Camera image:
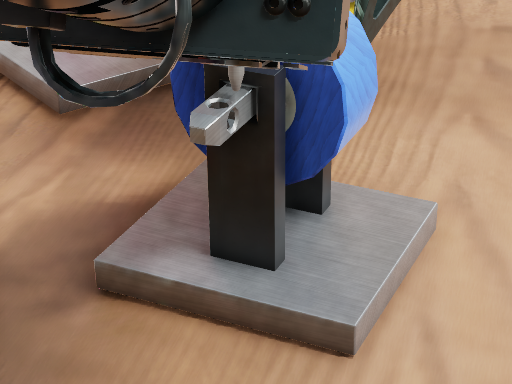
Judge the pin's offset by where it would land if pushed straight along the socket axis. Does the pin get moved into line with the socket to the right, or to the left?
left

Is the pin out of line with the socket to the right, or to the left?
right

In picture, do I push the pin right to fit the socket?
No

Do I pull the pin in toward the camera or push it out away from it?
Pull it in toward the camera, 2.9 mm.

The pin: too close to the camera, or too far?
Too far

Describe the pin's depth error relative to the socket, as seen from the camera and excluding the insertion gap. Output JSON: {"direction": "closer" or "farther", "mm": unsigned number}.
{"direction": "farther", "mm": 2.9}
